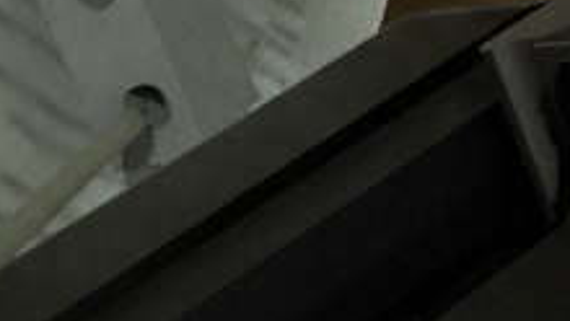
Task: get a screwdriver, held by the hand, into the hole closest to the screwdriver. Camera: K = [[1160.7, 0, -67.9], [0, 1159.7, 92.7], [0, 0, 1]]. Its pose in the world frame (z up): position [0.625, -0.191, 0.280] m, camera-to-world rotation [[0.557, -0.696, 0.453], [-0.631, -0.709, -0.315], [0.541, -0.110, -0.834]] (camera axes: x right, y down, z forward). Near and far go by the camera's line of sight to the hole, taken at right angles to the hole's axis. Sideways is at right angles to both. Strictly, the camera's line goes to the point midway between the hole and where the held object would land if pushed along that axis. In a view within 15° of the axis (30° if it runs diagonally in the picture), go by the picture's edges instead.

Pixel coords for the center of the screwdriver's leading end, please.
[144, 109]
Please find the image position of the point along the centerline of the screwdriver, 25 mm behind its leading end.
[94, 157]
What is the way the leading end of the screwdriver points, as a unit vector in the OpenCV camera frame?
[0.54, -0.38, 0.75]
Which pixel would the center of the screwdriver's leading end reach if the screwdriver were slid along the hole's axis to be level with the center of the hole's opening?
[158, 96]
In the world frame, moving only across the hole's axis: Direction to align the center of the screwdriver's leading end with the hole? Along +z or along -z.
-z
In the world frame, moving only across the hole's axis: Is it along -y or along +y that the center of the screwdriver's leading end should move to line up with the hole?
-y
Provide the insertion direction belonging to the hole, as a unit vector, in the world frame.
[0.91, -0.32, -0.27]
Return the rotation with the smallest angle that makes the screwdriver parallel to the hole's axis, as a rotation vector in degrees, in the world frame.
[-1, -2, 0]
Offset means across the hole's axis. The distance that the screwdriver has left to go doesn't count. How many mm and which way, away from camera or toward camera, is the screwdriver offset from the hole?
4 mm toward the camera.
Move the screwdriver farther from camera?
Yes
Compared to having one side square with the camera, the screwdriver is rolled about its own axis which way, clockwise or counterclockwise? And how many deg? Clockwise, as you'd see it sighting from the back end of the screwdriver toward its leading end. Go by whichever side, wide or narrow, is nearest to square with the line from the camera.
Unclear from this view: somewhere between 38° clockwise and 7° clockwise. I'd look again from closer, or from another side.
